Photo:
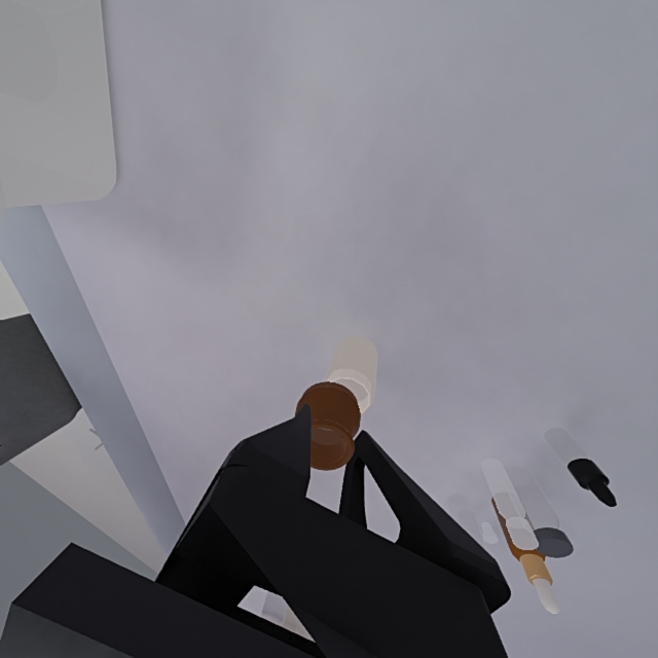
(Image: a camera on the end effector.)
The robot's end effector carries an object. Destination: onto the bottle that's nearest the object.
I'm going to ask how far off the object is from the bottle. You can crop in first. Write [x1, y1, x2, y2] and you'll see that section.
[250, 320, 400, 470]
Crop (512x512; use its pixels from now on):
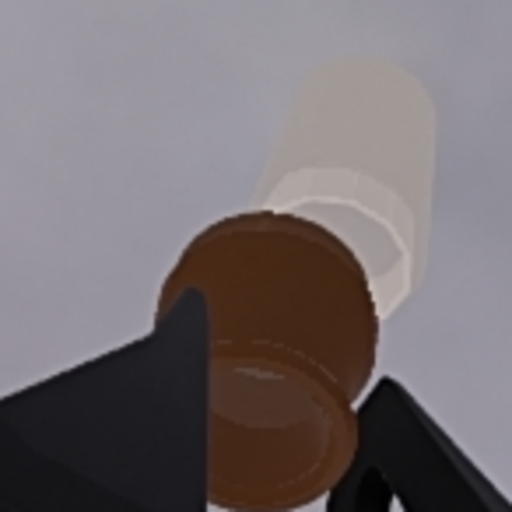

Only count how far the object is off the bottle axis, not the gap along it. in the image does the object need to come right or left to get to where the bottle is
right

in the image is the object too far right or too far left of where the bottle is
too far left

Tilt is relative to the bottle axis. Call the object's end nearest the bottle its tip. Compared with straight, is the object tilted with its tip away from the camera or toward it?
It's tilted with its tip away from the camera.

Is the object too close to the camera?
Yes.

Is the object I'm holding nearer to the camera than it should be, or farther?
It's nearer than it should be.

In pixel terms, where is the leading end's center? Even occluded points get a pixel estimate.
[270, 298]

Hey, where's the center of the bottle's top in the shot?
[329, 264]

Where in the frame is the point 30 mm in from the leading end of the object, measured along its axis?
[252, 418]

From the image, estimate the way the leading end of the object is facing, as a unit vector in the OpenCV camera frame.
[0.10, -0.33, 0.94]

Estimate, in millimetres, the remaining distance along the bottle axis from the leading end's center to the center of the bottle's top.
18 mm

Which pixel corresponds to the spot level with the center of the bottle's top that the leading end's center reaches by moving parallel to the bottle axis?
[288, 240]

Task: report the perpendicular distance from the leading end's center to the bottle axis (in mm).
10 mm
